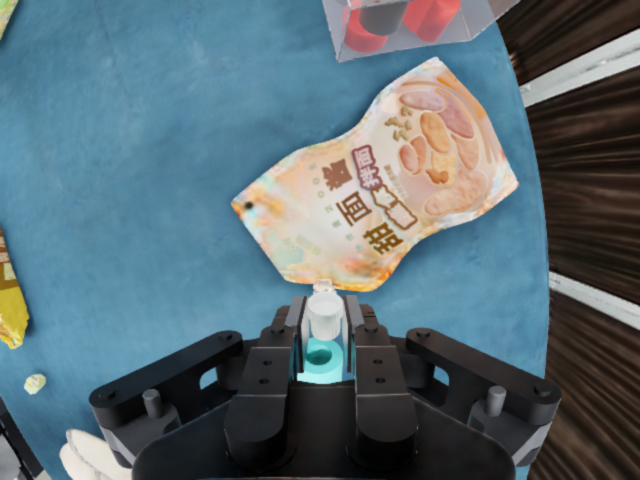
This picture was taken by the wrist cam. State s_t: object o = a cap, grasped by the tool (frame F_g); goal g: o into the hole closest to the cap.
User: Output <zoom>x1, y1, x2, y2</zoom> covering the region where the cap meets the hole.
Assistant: <zoom>270, 280, 380, 390</zoom>
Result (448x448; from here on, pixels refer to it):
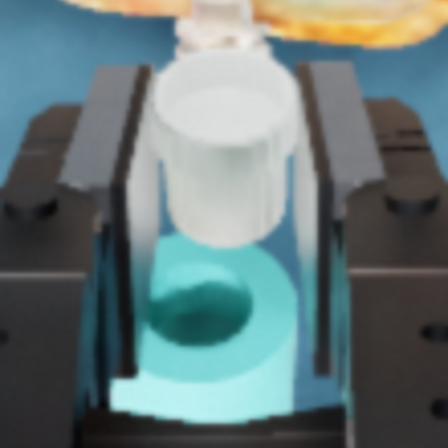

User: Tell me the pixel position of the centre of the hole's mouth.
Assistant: (197, 304)

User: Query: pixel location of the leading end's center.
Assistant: (226, 205)

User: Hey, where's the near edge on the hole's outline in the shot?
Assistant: (197, 348)

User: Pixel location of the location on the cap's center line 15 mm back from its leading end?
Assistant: (224, 119)

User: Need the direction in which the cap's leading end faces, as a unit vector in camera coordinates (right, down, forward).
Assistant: [0.03, 0.86, 0.52]

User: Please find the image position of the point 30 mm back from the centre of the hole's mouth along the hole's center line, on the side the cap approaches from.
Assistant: (193, 153)

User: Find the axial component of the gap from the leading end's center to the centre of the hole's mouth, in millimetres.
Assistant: 23 mm

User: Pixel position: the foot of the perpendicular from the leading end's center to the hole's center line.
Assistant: (194, 190)

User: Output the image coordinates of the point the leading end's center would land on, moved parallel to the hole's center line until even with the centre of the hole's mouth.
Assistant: (227, 319)

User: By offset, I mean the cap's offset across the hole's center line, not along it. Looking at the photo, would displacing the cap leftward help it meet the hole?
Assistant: Yes

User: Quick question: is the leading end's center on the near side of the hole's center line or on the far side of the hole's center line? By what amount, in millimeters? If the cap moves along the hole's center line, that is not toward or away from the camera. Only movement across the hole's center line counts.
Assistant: near side, 3 mm
